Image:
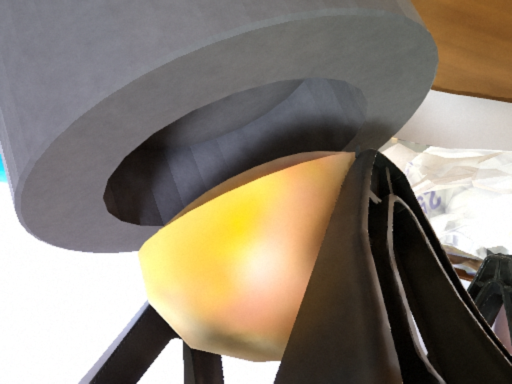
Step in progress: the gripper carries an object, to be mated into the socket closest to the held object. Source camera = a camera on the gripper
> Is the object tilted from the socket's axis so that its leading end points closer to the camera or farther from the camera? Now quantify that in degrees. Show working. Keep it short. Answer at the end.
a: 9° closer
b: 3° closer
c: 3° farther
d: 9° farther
Leading end at (250, 198)
20 mm back along its center line: (283, 270)
If it were straight, that would be at (280, 270)
The difference has a component of 0.9 px farther from the camera
At about 0.73 px/mm, that's 0.9 / 0.73 = 1.2 mm
Its tail end leans asin(1.2 / 20) = 3° that way, so its leading end points closer to the camera
Answer: b

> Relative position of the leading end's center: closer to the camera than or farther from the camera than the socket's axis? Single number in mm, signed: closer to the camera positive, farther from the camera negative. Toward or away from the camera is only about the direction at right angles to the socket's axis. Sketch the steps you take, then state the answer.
Leading end at (250, 198), socket at (241, 164)
Gap along the axis ≈ 5.8 mm
Pushed straight in, it lands at (242, 179)
Its miss has a component of 14.4 px farther from the camera
Scale that way ≈ 1.46 px/mm
Offset = 14.4 / 1.46 = 9.9 mm
Answer: -9.9
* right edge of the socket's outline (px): (368, 111)
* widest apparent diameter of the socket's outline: 282 px
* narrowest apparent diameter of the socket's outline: 110 px
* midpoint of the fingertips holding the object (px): (272, 231)
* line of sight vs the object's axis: 75°
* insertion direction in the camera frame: [-0.37, -0.87, 0.32]
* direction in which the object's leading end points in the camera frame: [-0.41, -0.87, 0.26]
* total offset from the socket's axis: 10.0 mm
